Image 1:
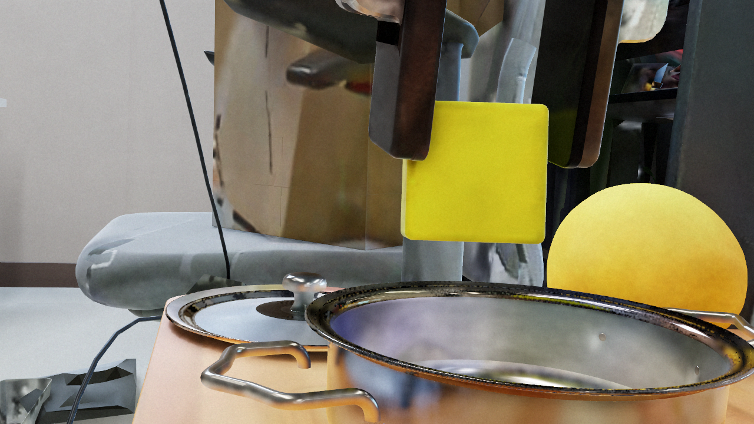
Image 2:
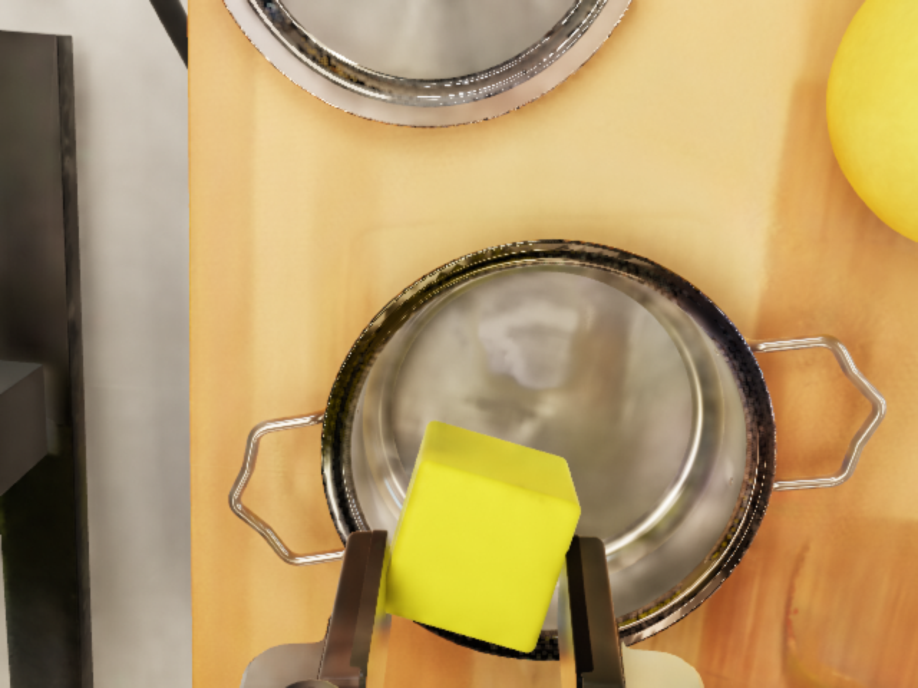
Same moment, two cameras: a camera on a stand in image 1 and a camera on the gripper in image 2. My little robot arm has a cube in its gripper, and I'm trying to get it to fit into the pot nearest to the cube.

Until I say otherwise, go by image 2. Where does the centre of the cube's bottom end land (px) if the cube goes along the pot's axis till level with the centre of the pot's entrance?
(478, 466)
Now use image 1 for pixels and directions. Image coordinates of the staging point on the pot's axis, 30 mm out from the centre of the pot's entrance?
(530, 192)
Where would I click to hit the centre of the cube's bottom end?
(467, 240)
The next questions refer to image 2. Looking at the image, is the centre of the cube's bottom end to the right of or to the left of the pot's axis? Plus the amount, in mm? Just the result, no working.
15 mm left
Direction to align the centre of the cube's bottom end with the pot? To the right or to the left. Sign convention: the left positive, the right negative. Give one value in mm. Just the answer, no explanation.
-15
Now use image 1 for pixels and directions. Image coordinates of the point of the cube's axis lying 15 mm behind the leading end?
(469, 174)
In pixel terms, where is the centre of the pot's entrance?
(520, 320)
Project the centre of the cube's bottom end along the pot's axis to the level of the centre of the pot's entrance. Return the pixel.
(461, 322)
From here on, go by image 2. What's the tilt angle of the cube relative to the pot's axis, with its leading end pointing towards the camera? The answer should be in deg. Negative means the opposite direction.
-6
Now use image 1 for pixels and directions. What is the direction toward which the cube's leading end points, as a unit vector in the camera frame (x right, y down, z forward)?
[-0.03, 1.00, -0.01]
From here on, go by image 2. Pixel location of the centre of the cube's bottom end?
(478, 503)
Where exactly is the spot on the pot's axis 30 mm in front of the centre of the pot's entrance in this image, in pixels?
(557, 528)
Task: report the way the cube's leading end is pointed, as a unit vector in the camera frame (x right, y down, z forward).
[0.02, -0.18, 0.98]
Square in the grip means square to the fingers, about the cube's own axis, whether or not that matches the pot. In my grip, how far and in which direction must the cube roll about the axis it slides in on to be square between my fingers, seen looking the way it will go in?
16° counterclockwise
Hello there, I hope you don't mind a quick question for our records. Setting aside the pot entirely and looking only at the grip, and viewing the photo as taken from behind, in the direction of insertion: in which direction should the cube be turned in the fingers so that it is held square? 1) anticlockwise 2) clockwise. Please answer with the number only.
1
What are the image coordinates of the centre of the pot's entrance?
(547, 464)
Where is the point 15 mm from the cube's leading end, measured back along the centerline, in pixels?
(478, 530)
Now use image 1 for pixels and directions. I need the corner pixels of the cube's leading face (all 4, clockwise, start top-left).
(400, 237), (519, 241), (546, 244), (404, 239)
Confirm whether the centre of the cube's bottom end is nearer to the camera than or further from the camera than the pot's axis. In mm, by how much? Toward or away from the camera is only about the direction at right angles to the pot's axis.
7 mm nearer
